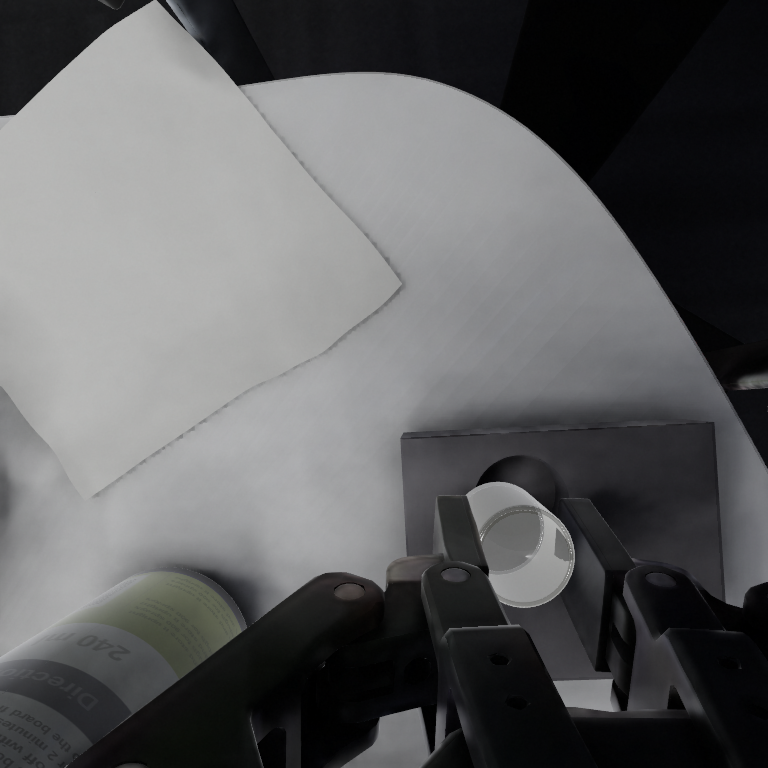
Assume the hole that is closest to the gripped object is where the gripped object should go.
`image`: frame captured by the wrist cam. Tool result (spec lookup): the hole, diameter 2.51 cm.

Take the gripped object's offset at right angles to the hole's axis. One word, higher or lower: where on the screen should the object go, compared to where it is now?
higher
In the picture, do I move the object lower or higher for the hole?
Move it higher in the picture.
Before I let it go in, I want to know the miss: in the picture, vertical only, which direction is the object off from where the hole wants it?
Down
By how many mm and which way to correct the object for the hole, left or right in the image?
6.3 mm right
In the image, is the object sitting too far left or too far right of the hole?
Left
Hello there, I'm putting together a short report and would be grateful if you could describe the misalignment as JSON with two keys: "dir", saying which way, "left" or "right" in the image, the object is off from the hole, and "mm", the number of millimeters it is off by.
{"dir": "left", "mm": 6.3}
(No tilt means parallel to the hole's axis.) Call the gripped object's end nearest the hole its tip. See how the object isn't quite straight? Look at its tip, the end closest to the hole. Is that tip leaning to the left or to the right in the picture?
Left
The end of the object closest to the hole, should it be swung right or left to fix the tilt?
It should be swung right.
